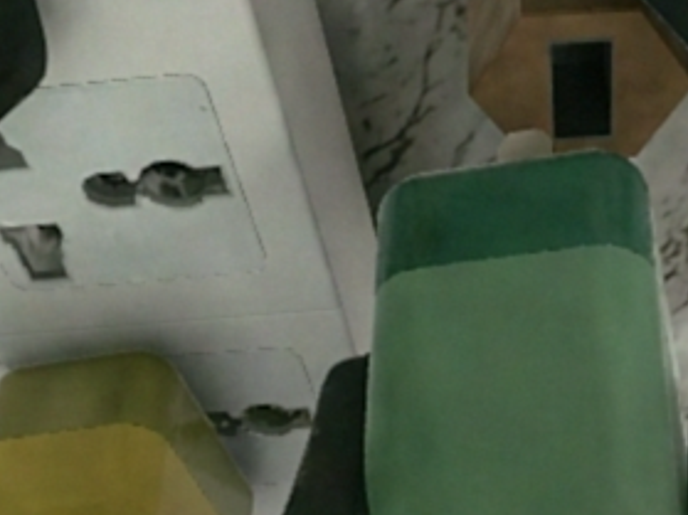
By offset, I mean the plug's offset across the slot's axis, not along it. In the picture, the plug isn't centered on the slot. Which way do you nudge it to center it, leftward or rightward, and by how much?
Rightward, 5.8 mm

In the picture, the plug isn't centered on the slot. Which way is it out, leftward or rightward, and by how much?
Leftward, 5.8 mm

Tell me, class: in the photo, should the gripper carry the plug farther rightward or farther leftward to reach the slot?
It should carry it farther rightward.

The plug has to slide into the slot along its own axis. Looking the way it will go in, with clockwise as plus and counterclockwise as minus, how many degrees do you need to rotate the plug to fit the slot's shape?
+8°

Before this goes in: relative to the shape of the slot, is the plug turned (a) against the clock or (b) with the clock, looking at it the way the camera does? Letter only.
a
